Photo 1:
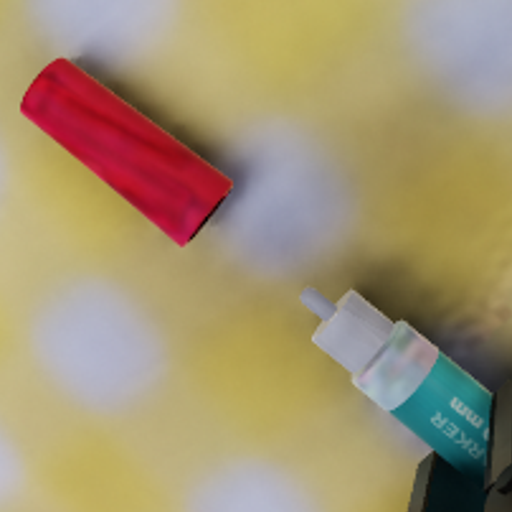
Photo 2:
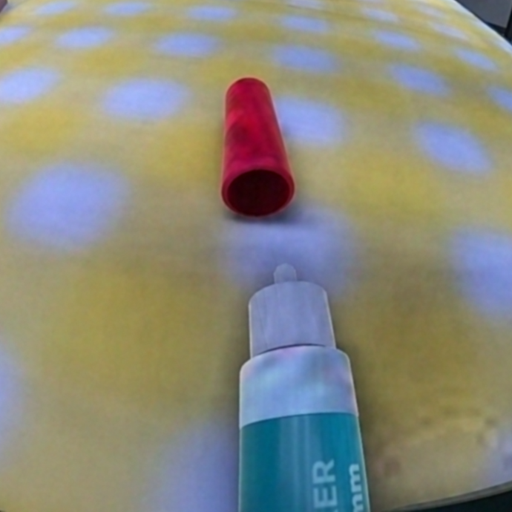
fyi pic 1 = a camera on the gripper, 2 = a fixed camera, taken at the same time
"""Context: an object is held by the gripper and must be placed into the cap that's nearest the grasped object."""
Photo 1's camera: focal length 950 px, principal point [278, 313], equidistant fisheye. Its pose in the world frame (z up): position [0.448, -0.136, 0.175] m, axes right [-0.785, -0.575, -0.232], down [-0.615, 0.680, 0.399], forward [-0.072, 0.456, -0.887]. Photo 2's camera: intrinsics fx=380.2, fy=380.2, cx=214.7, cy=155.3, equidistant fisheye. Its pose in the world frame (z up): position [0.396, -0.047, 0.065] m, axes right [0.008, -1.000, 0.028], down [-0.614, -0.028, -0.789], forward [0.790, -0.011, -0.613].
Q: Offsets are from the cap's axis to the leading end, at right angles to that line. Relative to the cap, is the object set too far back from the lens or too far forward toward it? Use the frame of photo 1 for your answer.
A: Too far forward toward the lens, 5.3 mm.

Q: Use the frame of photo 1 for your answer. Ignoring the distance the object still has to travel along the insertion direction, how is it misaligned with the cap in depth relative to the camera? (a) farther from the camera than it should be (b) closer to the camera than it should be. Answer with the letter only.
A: b

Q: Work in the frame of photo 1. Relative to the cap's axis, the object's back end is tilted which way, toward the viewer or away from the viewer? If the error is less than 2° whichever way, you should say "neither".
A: neither

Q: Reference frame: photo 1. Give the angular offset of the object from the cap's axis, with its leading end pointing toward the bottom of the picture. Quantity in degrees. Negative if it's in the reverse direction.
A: -1

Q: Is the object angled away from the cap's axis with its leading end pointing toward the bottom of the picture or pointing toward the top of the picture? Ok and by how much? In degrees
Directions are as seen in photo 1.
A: up, 1°
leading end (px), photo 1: [302, 290]
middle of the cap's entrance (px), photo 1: [208, 215]
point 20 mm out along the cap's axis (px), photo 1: [289, 279]
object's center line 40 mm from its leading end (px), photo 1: [460, 419]
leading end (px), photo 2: [284, 265]
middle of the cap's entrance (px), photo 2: [258, 193]
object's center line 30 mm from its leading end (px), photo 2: [301, 444]
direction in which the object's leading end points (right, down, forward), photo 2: [0.02, -0.61, 0.79]
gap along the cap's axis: 22.9 mm
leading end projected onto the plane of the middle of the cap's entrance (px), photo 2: [271, 176]
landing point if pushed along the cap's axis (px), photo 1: [207, 215]

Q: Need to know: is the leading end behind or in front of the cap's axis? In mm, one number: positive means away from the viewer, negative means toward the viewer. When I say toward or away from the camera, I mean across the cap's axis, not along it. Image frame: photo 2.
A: -4.3

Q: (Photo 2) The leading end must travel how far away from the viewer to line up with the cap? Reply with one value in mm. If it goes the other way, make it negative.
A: 4.3
